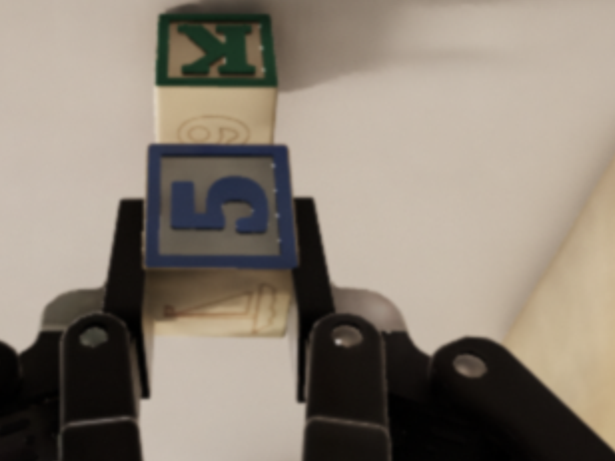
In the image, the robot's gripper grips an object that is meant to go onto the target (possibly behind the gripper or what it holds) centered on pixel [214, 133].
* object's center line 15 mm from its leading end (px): (217, 242)
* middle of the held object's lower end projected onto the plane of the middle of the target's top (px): (213, 111)
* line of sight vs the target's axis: 44 degrees
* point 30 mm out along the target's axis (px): (217, 227)
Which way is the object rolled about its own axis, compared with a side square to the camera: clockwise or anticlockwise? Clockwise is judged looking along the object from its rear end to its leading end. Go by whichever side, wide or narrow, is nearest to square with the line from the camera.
clockwise
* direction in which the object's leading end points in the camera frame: [0.04, -0.76, 0.65]
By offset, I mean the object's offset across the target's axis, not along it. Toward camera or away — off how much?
7.1 mm toward the camera.
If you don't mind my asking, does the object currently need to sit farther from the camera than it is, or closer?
farther
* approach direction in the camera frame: [0.05, -0.64, 0.77]
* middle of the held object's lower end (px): (215, 182)
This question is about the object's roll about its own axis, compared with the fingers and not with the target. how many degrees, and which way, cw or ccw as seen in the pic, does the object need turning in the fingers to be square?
2° ccw
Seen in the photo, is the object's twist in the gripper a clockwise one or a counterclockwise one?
It's a clockwise twist.
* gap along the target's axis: 23.4 mm
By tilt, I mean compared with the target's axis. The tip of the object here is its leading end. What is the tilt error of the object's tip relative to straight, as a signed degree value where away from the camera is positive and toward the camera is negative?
-10°
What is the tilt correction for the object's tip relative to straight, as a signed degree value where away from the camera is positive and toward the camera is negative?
+10°
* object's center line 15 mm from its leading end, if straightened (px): (217, 235)
